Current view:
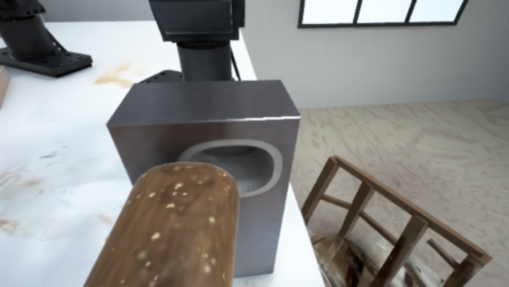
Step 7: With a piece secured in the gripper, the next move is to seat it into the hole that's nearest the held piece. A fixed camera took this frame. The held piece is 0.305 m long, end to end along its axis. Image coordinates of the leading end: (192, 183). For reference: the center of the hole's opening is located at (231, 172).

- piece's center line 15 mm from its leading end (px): (181, 220)
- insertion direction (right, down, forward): [-0.13, -0.61, 0.78]
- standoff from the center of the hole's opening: 6.5 mm
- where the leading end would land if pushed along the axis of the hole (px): (193, 169)
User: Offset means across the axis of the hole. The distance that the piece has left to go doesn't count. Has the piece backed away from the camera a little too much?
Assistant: No
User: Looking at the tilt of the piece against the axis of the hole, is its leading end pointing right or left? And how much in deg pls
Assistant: 6° right
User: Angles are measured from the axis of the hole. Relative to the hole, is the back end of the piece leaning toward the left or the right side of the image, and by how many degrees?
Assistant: Toward the left side, 6 degrees
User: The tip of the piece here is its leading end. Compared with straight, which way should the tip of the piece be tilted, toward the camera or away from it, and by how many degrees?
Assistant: Toward the camera, 5°
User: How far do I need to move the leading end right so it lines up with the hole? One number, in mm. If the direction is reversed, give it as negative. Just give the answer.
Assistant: 13.1
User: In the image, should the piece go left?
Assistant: No
